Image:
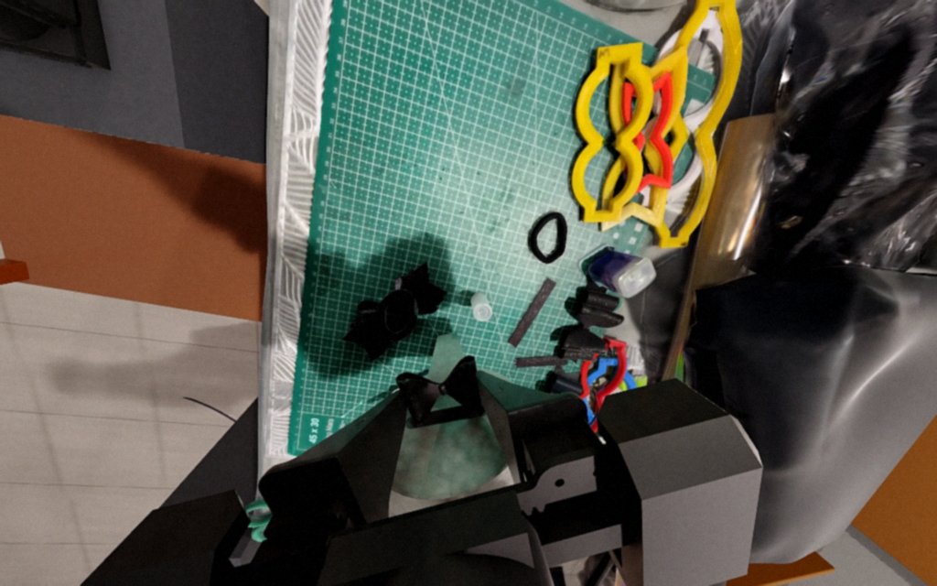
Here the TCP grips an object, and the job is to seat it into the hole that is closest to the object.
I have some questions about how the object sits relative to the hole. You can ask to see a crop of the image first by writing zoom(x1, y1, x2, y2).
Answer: zoom(390, 330, 510, 450)
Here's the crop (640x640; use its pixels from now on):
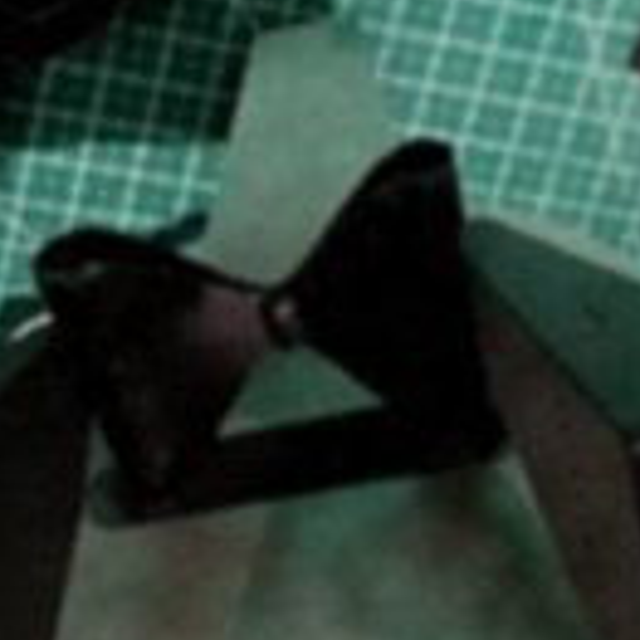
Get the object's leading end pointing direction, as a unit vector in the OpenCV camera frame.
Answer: [0.20, 0.93, 0.30]
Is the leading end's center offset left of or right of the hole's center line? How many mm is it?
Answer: 0.0 mm
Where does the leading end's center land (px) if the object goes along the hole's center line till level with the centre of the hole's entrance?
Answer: (312, 456)
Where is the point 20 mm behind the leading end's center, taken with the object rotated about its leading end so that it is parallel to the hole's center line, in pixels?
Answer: (276, 309)
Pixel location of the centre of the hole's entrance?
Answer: (313, 455)
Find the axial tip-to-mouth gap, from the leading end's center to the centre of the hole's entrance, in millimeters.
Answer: 1.5
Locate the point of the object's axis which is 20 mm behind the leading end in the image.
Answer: (272, 305)
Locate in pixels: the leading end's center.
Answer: (310, 446)
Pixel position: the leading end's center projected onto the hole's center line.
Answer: (310, 445)
